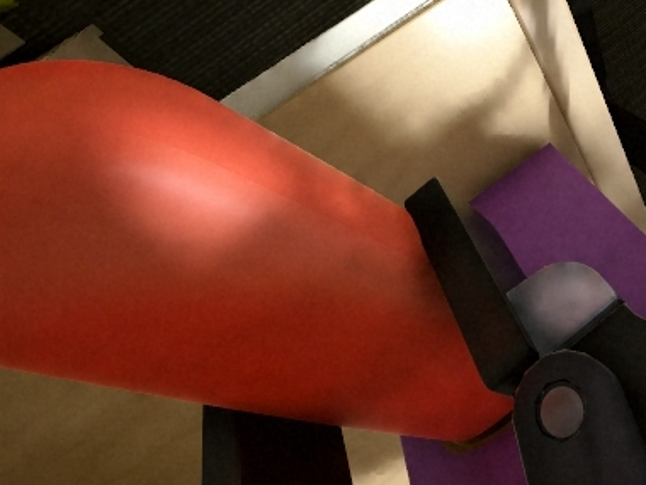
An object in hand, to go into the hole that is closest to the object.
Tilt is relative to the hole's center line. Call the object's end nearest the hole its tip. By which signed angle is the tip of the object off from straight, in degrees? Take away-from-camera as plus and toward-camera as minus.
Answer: +6°

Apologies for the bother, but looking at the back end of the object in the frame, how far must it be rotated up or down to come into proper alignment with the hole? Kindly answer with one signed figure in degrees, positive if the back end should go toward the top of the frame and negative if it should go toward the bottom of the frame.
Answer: +8°

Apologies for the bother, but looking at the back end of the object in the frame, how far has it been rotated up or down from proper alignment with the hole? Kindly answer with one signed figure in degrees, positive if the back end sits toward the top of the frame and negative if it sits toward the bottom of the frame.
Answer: -8°
